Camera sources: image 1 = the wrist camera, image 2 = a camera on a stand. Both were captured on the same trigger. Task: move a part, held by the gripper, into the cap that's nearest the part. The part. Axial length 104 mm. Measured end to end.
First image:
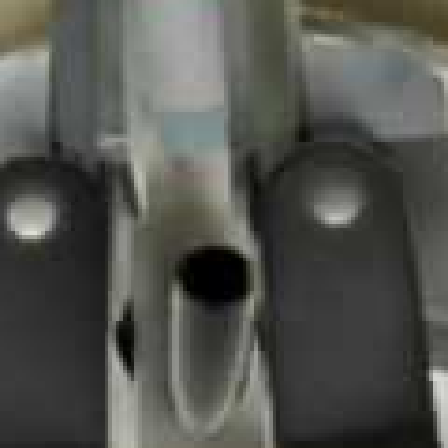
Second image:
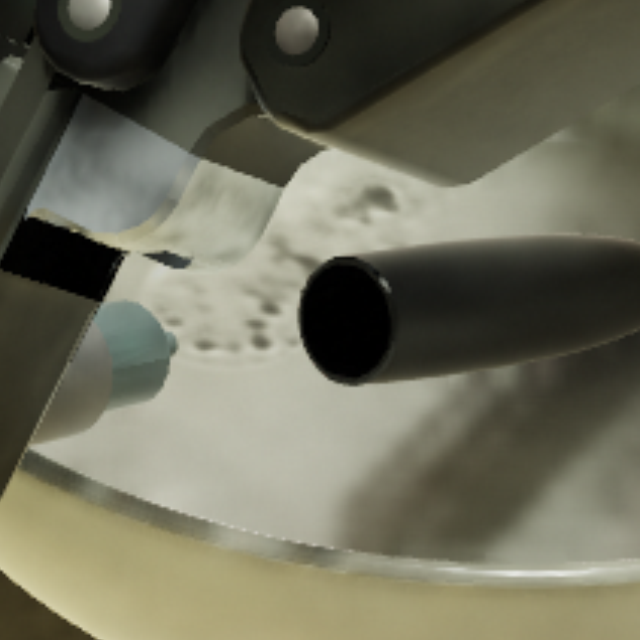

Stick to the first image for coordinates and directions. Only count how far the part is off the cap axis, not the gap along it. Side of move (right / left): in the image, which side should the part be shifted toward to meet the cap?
Right
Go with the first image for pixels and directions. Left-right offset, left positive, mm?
4.2 mm
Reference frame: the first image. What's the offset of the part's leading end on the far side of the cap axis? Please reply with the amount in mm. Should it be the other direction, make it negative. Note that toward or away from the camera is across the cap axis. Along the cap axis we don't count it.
-3.3
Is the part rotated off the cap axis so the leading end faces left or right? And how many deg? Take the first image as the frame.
Right, 5 degrees
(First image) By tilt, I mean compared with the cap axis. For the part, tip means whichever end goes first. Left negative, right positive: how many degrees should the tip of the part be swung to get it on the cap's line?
-5°
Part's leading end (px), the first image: (194, 163)
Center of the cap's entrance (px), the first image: (215, 274)
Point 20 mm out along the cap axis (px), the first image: (222, 194)
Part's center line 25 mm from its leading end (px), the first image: (183, 24)
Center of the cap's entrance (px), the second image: (346, 321)
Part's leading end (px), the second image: (172, 343)
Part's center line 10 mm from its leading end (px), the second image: (103, 358)
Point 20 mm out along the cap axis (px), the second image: (204, 339)
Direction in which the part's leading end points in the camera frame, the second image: [0.53, -0.17, 0.83]
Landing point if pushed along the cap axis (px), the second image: (389, 314)
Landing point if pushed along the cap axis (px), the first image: (187, 290)
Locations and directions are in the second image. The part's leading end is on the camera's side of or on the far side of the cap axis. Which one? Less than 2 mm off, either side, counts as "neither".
Camera's side
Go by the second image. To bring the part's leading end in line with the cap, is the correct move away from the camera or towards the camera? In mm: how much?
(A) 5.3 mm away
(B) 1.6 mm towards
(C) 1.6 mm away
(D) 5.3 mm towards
A
